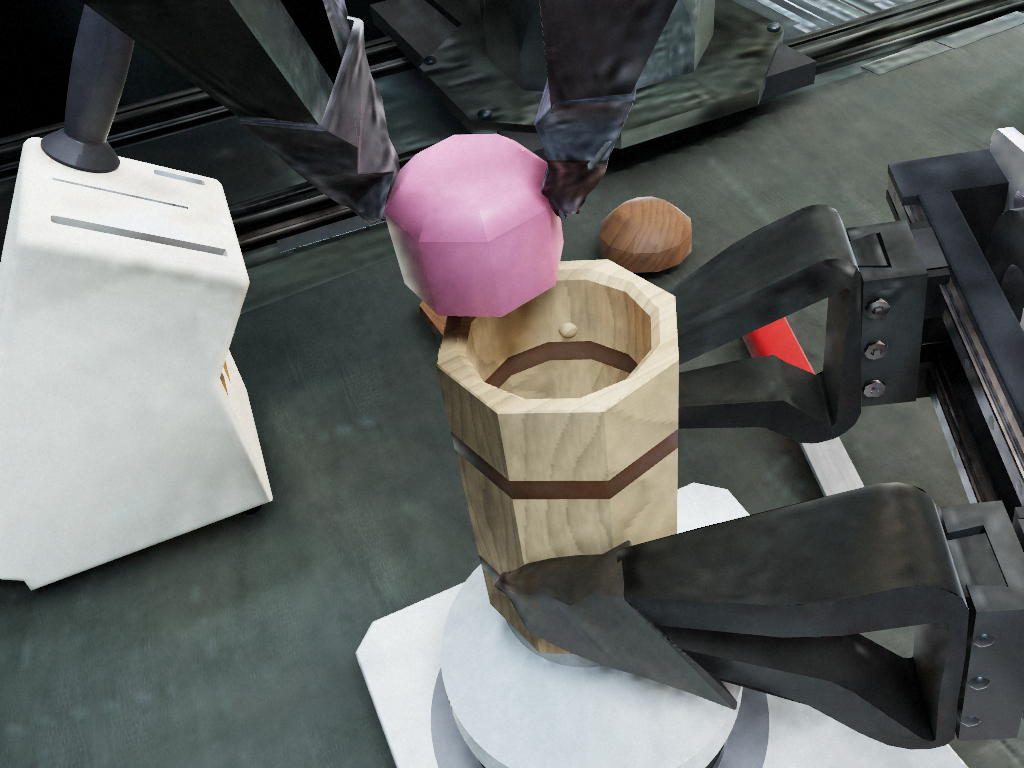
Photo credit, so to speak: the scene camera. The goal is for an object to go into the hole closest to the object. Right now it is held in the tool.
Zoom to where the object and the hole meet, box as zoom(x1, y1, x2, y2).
zoom(280, 120, 810, 650)
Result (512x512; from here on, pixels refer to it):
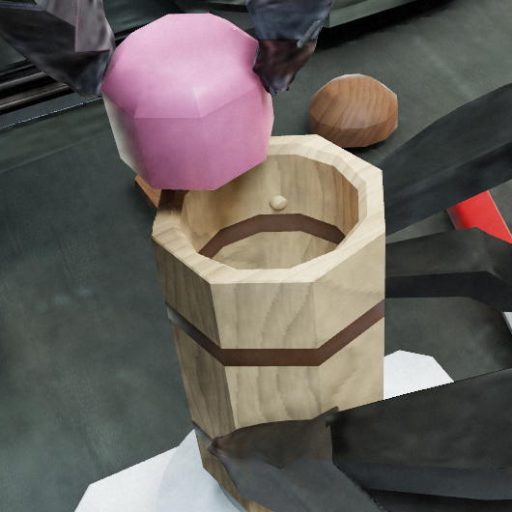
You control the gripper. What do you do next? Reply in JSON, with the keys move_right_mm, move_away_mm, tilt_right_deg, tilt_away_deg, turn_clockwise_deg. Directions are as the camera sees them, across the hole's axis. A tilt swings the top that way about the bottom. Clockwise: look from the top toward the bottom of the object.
{"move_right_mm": 11.2, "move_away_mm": -8.6, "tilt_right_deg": 2, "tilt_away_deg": 6, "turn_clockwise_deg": 0}
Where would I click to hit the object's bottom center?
[201, 156]
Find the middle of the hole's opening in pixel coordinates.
[267, 203]
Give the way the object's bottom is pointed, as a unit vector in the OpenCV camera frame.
[0.13, 0.66, 0.74]
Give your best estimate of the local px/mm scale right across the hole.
5.4
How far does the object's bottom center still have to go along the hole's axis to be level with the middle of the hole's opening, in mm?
6.3 mm
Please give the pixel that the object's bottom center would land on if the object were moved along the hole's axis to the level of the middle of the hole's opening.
[205, 183]
